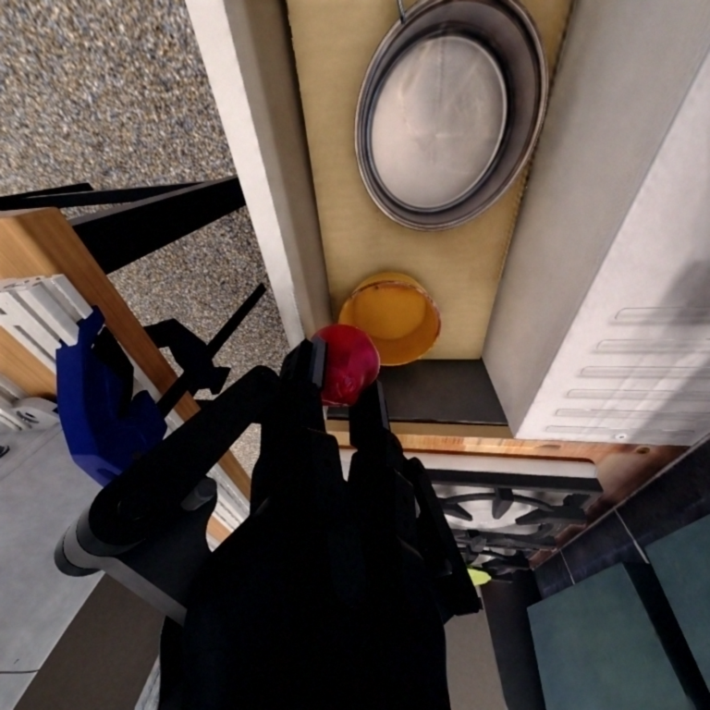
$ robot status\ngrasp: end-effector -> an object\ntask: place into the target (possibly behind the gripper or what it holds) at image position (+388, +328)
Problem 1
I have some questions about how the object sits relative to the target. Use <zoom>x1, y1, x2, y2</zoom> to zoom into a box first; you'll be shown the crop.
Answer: <zoom>150, 170, 490, 510</zoom>
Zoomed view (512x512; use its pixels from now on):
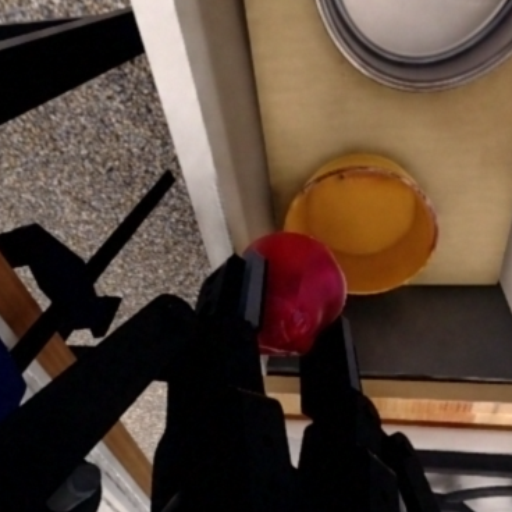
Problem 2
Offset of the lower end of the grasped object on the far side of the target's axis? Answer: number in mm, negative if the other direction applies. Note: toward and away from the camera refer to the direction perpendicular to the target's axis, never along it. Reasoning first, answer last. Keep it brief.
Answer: Leading end at (289,274), target at (359,238)
Gap along the axis ≈ 52.3 mm
Pushed straight in, it lands at (304,211)
Its miss has a component of 21.2 px toward the camera
Scale that way ≈ 1.6 px/mm
Offset = 21.2 / 1.6 = 13.2 mm
Answer: -13.2
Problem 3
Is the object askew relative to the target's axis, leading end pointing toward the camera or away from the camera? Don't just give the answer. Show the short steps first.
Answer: Leading end at (289,274)
30 mm back along its center line: (277,321)
If it were straight, that would be at (278,326)
The difference has a component of 5.1 px toward the camera
At about 1.88 px/mm, that's 5.1 / 1.88 = 2.7 mm
Its tail end leans asin(2.7 / 30) = 5° that way, so its leading end points away from the camera
Answer: Away
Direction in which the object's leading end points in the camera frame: [0.11, -0.57, 0.82]
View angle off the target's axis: 34 degrees
